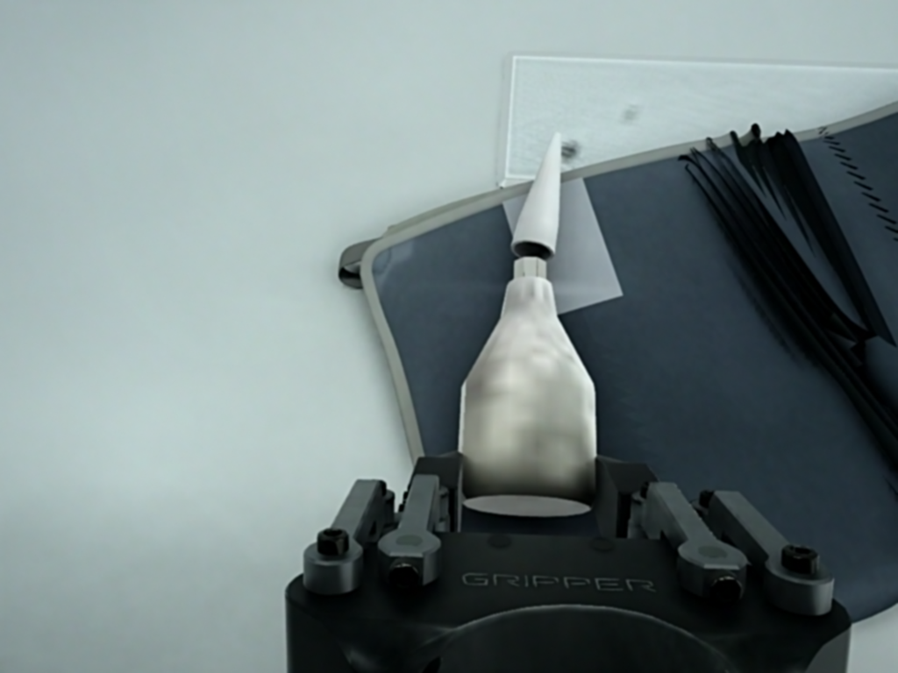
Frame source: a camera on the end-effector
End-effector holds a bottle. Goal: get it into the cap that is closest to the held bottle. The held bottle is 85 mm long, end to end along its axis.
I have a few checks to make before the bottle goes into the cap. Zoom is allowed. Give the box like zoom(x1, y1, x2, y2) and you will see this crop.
zoom(430, 200, 610, 380)
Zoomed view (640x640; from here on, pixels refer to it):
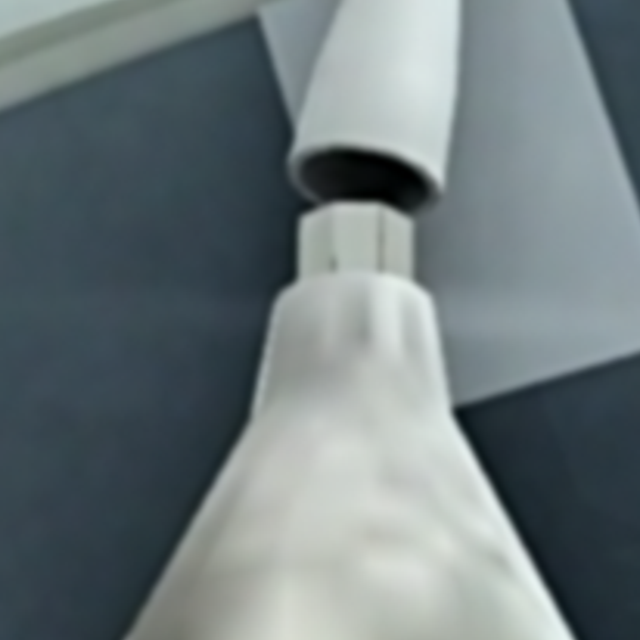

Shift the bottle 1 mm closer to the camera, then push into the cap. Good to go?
No. Tilt the bottle's rear end 10° left and 2° farther from the camera, pivoting on its leading end. Then make that move, and guide it straight in.
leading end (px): (355, 229)
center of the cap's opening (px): (363, 182)
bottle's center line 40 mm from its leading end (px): (349, 603)
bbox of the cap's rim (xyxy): [298, 148, 429, 214]
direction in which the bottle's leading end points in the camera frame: [0.06, -0.92, 0.38]
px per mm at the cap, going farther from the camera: 4.7
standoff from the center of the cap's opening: 5 mm
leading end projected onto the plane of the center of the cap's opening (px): (364, 186)
